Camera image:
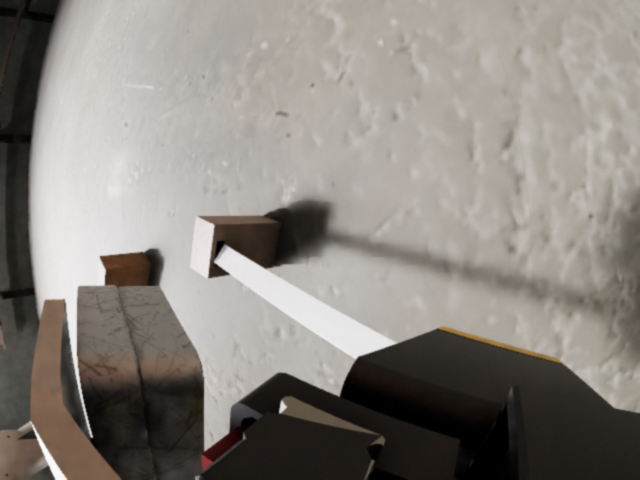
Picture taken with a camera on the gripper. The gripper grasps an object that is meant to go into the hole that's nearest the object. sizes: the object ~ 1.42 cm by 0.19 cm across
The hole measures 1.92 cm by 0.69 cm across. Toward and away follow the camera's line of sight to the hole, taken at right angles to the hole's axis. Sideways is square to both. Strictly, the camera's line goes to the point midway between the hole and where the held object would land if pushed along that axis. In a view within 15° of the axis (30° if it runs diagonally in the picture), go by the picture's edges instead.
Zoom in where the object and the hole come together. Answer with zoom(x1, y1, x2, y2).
zoom(190, 190, 290, 290)
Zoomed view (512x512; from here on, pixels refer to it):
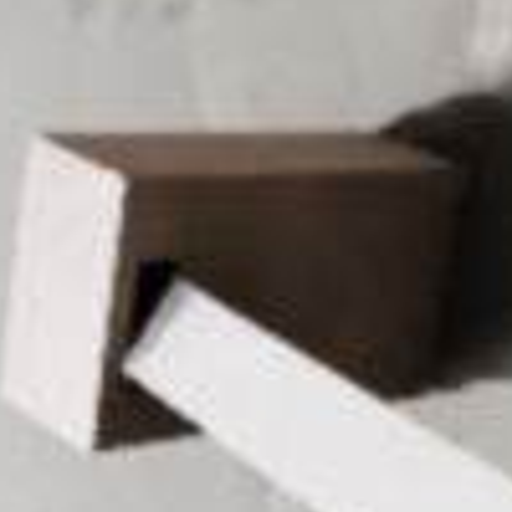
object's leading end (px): [154, 325]
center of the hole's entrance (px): [150, 328]
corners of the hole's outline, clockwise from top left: [138, 261], [179, 257], [161, 393], [121, 398]
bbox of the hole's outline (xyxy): [121, 257, 179, 398]
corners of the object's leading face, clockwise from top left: [176, 276], [186, 283], [132, 374], [122, 368]
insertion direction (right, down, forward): [-0.79, -0.29, 0.54]
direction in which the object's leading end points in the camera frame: [-0.68, -0.27, 0.68]
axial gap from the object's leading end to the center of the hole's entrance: 0.9 mm
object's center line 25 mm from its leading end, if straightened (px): [275, 391]
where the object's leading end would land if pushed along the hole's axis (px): [150, 323]
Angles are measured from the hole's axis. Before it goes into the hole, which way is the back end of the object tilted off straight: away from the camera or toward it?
The back end is tilted 10° toward the camera.
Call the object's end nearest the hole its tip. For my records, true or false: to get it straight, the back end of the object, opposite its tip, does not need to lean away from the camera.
False
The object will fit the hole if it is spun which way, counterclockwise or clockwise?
counterclockwise
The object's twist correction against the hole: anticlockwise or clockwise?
The twist correction is anticlockwise.
